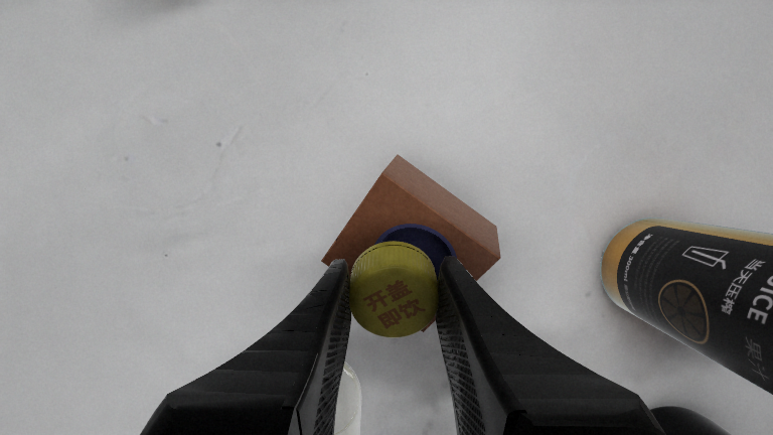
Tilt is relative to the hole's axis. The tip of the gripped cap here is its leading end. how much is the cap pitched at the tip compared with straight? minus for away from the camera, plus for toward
-4°
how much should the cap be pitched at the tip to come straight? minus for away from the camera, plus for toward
+4°
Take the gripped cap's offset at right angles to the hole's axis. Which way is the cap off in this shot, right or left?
It's off to the left.
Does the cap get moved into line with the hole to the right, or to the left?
right
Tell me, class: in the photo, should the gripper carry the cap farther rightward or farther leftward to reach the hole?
It should carry it farther rightward.
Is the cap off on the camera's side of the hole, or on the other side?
the camera's side
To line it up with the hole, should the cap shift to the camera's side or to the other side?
the other side
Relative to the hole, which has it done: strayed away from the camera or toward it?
toward
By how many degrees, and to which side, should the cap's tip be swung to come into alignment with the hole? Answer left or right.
12 degrees, right
